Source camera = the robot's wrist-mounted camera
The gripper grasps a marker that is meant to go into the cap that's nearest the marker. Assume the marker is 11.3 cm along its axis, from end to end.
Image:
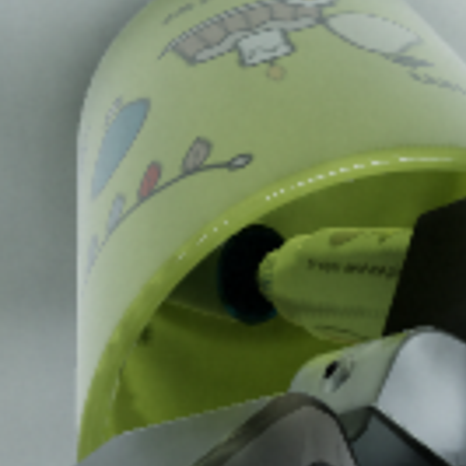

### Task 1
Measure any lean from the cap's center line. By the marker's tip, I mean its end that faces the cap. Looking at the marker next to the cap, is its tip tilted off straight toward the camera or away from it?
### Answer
Its tip is tilted off away from the camera.

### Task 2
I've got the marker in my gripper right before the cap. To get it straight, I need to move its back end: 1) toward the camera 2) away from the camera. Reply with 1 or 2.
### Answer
2

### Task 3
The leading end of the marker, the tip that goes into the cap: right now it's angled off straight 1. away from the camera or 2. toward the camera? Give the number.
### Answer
1

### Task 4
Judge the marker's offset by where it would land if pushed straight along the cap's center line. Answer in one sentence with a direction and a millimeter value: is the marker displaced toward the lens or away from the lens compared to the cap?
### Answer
It is displaced 3 mm toward the lens.

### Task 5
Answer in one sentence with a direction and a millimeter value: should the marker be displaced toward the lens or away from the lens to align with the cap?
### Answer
It should be displaced 3 mm away from the lens.

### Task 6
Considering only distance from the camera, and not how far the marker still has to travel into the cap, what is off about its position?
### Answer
It is too close to the camera
